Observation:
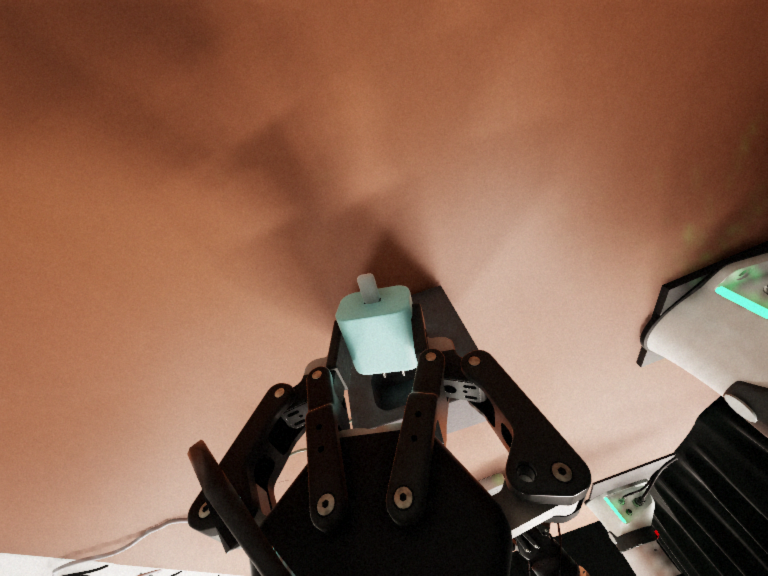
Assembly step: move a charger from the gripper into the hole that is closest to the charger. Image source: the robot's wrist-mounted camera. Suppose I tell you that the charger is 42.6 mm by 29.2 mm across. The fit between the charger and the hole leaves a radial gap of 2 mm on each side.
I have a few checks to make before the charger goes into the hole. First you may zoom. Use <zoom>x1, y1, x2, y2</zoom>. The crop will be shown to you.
<zoom>290, 220, 550, 480</zoom>
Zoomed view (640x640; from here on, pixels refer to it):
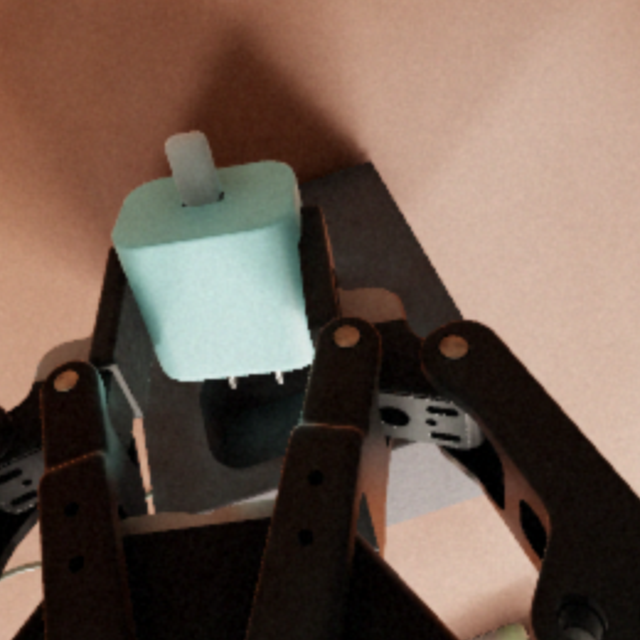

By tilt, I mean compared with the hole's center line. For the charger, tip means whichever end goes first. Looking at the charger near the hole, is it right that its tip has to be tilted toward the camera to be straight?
No

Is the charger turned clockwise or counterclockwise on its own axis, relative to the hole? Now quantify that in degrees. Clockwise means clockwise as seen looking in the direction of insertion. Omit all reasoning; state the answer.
clockwise, 15°

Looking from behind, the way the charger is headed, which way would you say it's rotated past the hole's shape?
Clockwise.

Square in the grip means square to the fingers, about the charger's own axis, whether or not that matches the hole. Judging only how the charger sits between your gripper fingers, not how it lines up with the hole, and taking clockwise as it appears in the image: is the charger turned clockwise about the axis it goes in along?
Yes

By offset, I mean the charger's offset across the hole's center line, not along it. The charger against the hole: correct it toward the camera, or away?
away

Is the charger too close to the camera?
Yes.

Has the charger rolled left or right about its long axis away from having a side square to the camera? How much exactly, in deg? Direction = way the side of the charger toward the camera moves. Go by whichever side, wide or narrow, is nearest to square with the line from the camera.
left, 16°
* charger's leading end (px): (257, 378)
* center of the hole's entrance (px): (281, 398)
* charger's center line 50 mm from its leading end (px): (211, 226)
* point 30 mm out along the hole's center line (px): (259, 337)
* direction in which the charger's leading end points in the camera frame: [0.24, 0.85, 0.47]
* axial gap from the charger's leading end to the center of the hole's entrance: 17.0 mm
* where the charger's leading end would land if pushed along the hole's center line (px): (270, 410)
